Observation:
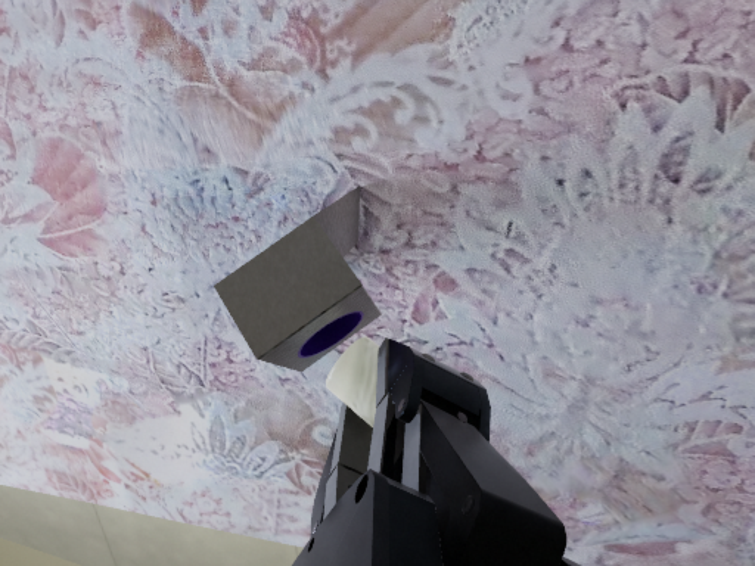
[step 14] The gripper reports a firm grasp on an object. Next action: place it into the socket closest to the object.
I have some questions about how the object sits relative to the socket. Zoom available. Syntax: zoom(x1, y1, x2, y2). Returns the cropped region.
zoom(260, 270, 410, 420)
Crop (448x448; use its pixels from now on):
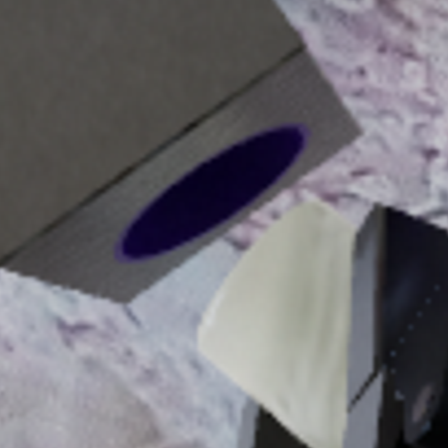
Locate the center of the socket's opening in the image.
[214, 194]
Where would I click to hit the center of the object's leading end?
[256, 269]
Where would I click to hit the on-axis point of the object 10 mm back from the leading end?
[312, 316]
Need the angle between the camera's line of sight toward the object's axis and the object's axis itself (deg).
77 deg
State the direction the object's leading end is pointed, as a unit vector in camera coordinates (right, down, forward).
[-0.77, -0.58, 0.27]
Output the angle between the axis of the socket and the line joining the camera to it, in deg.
74 deg
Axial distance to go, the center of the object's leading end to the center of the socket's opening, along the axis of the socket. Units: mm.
11.7 mm
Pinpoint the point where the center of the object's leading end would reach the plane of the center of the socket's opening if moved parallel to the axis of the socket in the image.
[210, 200]
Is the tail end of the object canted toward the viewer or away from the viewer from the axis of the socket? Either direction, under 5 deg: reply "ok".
ok
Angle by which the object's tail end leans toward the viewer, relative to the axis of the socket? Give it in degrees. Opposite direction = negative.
+1
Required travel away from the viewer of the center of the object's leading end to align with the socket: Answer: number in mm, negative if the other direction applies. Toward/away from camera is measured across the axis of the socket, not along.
-1.6
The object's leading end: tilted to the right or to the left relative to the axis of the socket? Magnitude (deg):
Left, 16 deg
